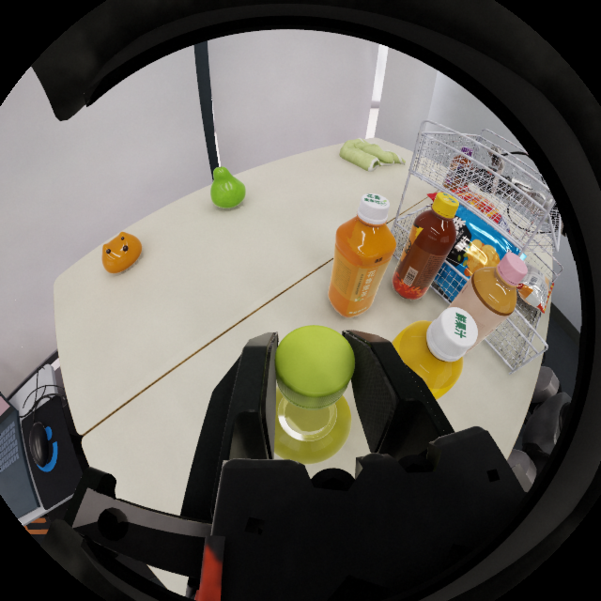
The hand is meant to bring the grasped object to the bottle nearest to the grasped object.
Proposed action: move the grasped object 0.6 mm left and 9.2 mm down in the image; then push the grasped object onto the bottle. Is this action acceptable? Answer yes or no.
No. Swing the grasped object's upper end 4° down in the image, pivoting on its lower end. Then make that move, and guide it straight on.
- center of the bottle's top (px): (309, 406)
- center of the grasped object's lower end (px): (312, 376)
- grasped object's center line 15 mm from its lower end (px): (314, 361)
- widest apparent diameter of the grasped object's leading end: 70 px
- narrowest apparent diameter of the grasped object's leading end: 64 px
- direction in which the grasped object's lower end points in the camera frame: [-0.02, 0.64, 0.77]
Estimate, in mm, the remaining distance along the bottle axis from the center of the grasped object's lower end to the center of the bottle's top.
Unclear from nearly end-on: about 9 to 22 mm. A look from the side would help.
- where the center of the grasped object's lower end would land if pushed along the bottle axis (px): (310, 388)
